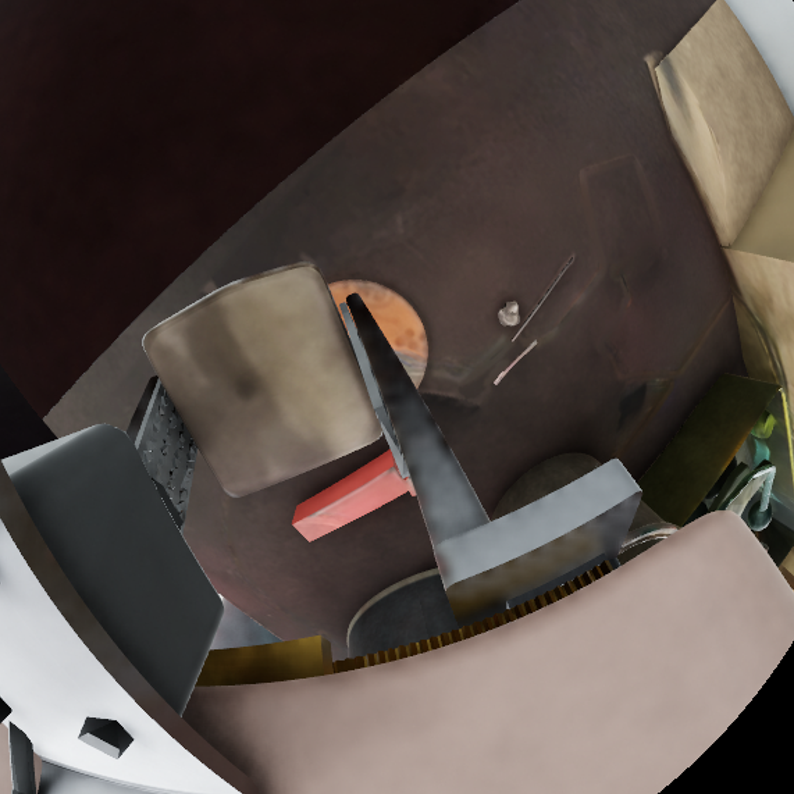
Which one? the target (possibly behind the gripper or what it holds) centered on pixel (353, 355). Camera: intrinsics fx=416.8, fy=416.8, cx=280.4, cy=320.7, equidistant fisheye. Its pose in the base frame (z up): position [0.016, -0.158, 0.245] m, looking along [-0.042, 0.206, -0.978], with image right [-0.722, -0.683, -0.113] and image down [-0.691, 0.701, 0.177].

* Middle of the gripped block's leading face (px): [266, 375]
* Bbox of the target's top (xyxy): [278, 280, 427, 425]
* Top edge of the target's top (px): [356, 279]
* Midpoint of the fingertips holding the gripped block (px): [263, 370]
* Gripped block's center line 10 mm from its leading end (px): [261, 386]
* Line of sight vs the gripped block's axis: 19.8 deg

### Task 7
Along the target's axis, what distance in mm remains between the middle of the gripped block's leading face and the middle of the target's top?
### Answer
Unclear at this size: about 95 to 121 mm. A closer look would help.
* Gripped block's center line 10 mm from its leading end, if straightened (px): [261, 385]
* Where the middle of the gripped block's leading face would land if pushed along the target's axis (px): [295, 315]

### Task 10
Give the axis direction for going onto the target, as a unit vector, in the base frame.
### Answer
[0.00, 0.00, -1.00]

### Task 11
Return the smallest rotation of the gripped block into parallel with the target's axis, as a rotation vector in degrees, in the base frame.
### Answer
[0, 0, 0]

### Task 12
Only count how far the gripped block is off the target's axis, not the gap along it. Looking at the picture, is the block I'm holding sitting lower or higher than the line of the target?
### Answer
higher

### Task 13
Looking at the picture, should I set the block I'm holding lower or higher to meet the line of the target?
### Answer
lower

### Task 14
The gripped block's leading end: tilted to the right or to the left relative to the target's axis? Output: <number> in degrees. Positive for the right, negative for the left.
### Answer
-0.3
